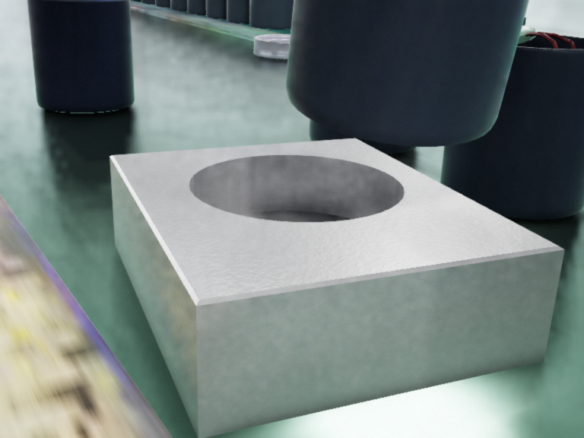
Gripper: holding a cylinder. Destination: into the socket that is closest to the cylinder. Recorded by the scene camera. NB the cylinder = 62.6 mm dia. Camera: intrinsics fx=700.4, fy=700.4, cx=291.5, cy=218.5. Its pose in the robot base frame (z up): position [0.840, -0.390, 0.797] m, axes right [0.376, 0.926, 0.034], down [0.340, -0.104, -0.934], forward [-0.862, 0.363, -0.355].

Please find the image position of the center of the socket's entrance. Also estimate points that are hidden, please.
(296, 183)
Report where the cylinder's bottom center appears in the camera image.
(389, 103)
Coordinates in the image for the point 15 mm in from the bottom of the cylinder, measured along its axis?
(398, 55)
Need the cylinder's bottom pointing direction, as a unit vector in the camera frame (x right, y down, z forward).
[-0.10, 0.85, 0.52]
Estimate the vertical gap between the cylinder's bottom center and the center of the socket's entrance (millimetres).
26
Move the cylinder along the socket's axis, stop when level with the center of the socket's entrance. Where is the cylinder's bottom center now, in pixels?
(382, 185)
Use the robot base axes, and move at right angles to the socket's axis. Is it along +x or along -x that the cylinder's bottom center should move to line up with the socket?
-x
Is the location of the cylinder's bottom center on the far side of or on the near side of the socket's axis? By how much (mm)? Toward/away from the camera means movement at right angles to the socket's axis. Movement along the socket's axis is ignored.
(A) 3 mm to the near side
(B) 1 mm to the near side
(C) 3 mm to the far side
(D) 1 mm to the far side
C
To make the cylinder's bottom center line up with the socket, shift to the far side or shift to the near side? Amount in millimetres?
3 mm to the near side
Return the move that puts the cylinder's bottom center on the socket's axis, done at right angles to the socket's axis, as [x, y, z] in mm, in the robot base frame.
[-9.0, -25.1, 0.0]
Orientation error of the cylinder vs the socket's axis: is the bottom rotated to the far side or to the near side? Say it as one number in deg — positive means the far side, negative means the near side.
10
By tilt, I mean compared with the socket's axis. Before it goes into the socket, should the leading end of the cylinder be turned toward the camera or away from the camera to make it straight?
toward
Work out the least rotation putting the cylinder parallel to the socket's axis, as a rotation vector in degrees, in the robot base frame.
[0, -11, 0]
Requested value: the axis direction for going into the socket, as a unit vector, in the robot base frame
[0.00, 0.00, -1.00]
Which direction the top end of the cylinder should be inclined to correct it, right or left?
It should be inclined to the left.
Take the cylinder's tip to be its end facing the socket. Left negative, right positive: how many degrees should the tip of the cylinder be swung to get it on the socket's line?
5°
